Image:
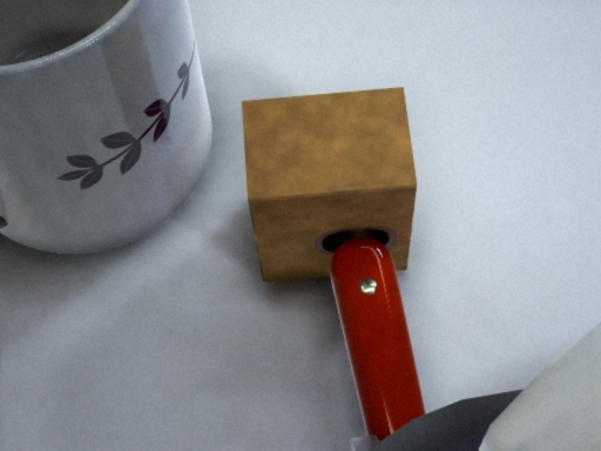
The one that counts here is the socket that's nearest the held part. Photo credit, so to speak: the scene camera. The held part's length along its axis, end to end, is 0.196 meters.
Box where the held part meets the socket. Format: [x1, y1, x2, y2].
[190, 161, 480, 451]
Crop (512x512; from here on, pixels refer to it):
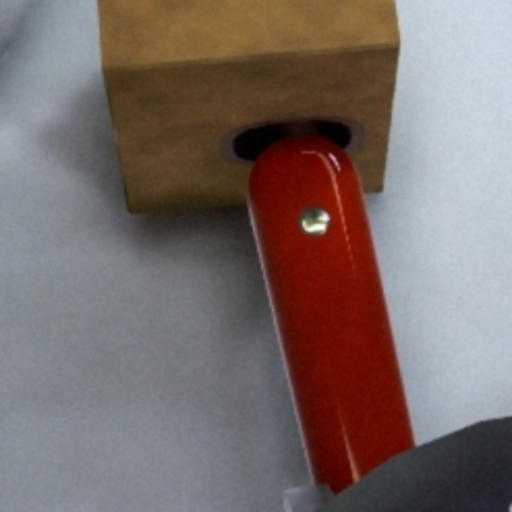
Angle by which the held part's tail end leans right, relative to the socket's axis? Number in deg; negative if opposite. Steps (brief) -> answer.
Leading end at (292, 142)
30 mm back along its center line: (331, 318)
If it were straight, that would be at (312, 321)
The difference has a component of 19.5 px right
At about 6.62 px/mm, that's 19.5 / 6.62 = 2.9 mm
Its tail end leans asin(2.9 / 30) = 6° that way, so its leading end points left
Final answer: +6
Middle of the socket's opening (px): (292, 141)
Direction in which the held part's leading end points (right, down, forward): [-0.17, -0.88, 0.45]
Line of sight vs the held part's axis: 65 deg
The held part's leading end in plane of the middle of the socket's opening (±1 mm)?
Yes
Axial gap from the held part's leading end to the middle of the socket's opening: 0.1 mm
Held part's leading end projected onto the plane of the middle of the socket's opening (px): (292, 142)
